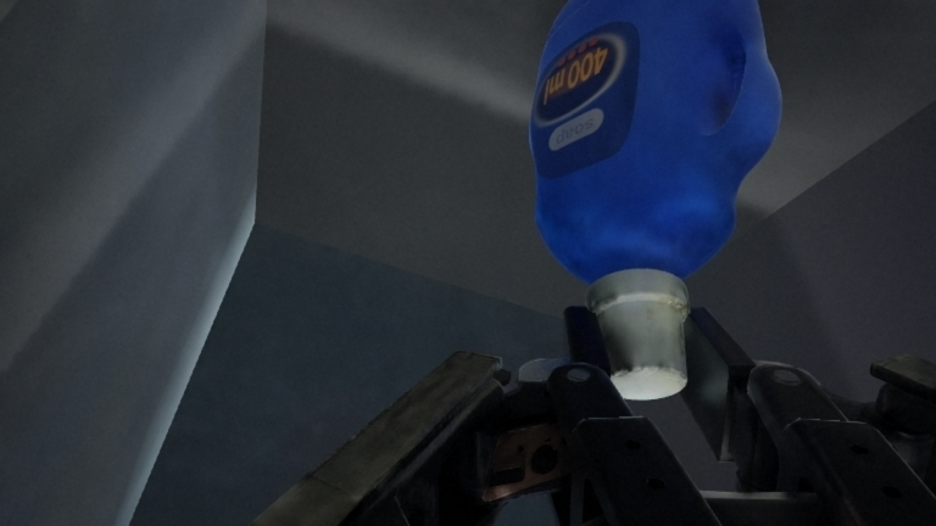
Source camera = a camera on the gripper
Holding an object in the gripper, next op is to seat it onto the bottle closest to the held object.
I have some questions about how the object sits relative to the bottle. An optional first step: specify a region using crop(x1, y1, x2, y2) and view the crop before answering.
crop(520, 220, 710, 410)
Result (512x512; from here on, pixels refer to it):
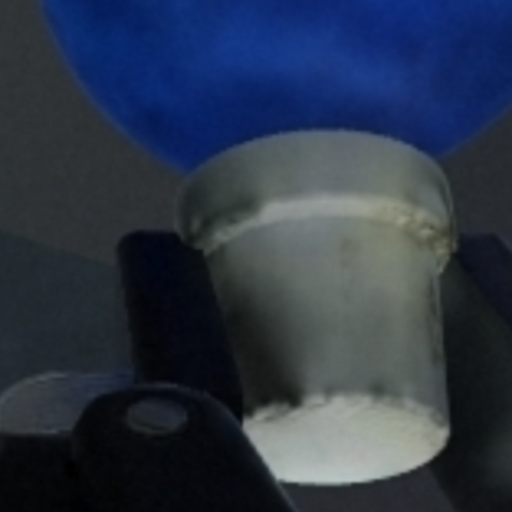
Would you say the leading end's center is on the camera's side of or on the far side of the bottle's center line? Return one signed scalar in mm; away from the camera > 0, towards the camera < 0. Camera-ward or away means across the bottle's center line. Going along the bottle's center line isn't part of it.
0.3
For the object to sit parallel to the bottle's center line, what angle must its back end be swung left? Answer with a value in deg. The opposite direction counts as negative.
7
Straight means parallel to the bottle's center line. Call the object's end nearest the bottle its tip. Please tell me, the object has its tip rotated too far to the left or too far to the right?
Too far to the left.
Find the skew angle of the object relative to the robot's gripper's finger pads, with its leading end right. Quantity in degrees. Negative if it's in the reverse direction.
1
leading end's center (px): [308, 200]
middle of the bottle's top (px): [311, 165]
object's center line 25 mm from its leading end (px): [335, 446]
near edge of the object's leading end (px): [310, 127]
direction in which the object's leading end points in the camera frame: [0.05, -0.83, 0.55]
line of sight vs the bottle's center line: 60 degrees
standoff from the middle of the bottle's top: 3.7 mm
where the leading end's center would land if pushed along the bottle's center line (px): [309, 166]
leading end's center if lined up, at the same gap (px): [310, 198]
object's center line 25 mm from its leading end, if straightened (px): [299, 449]
